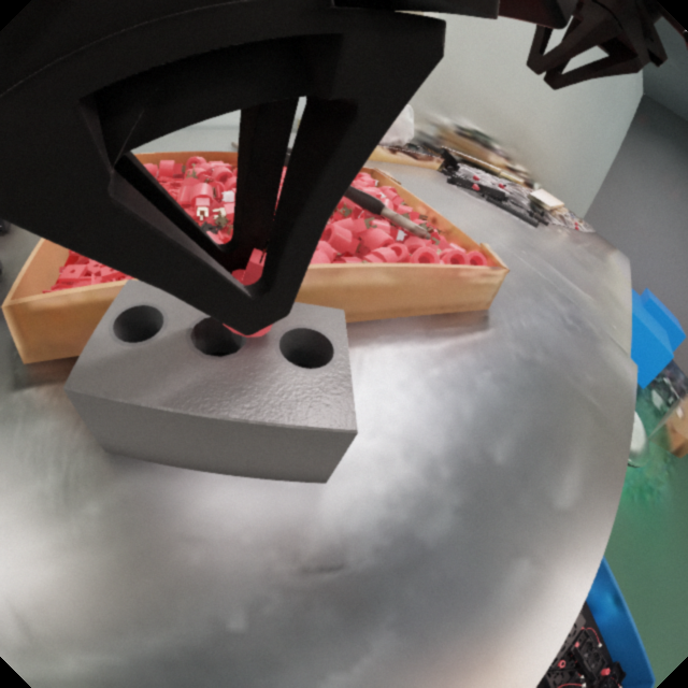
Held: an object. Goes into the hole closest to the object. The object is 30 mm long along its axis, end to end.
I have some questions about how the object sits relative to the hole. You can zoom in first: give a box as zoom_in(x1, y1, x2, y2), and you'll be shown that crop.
zoom_in(170, 240, 360, 430)
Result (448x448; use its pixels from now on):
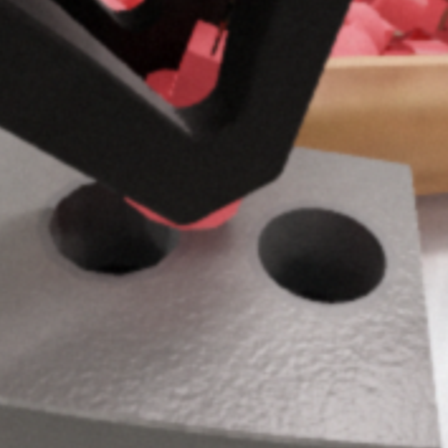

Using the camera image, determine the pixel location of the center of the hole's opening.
(115, 223)

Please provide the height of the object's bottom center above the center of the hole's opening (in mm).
4.1

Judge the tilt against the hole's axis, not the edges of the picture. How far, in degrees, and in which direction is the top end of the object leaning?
14° to the right

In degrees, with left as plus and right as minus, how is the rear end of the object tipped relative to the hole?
-14°

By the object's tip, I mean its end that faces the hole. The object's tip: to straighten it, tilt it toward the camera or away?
Away, by 6°.

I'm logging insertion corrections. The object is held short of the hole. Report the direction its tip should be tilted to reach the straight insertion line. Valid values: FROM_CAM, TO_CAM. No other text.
FROM_CAM

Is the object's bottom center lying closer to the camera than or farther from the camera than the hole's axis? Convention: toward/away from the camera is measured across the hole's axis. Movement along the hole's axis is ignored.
farther

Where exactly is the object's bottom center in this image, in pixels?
(174, 189)

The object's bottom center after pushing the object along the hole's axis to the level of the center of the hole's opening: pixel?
(172, 212)
